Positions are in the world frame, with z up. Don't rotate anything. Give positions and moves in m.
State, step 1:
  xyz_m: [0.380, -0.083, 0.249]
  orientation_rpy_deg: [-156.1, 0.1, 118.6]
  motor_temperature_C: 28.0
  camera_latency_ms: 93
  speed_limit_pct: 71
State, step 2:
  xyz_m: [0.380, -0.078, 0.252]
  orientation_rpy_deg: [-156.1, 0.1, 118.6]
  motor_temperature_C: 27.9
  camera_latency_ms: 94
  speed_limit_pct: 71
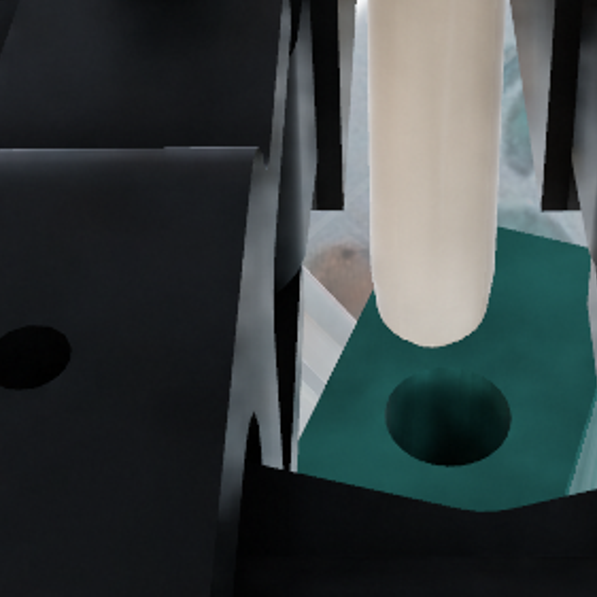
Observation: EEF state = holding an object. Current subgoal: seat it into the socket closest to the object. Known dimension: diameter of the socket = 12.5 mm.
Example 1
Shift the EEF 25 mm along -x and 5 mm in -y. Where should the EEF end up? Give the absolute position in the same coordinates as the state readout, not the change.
[0.355, -0.083, 0.252]
